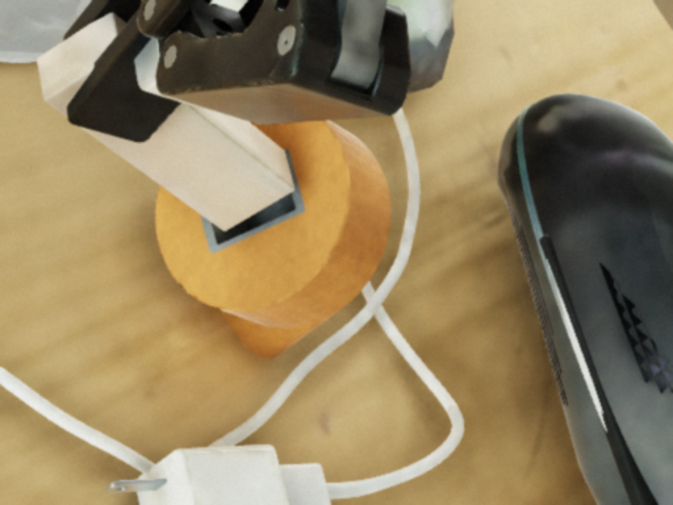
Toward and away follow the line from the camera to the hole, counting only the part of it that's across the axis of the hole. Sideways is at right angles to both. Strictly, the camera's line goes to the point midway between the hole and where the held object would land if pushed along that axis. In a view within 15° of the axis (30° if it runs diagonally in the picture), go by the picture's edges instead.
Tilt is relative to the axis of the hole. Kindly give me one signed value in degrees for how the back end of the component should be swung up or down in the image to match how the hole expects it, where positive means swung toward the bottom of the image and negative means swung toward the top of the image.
+8°

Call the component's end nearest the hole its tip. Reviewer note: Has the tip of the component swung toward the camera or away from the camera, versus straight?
The tip has swung 12° toward the camera.

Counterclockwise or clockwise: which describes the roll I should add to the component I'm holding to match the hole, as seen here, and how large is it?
Clockwise, 5°.

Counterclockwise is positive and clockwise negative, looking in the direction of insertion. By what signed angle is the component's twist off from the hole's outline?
+5°

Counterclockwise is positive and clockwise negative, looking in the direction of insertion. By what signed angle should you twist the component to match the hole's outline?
-5°

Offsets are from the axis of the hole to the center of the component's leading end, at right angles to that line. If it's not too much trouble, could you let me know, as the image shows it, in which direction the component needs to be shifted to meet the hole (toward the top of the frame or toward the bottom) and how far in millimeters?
Toward the bottom of the frame, 3.0 mm

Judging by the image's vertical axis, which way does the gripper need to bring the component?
Down

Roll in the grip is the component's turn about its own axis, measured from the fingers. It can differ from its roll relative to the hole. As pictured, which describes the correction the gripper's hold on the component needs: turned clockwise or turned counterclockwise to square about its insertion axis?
It needs to be turned clockwise.

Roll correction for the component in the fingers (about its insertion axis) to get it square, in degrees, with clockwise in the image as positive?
6°

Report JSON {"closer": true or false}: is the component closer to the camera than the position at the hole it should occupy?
{"closer": true}

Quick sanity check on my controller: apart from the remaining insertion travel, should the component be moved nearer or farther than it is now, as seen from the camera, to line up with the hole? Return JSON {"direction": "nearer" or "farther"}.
{"direction": "farther"}
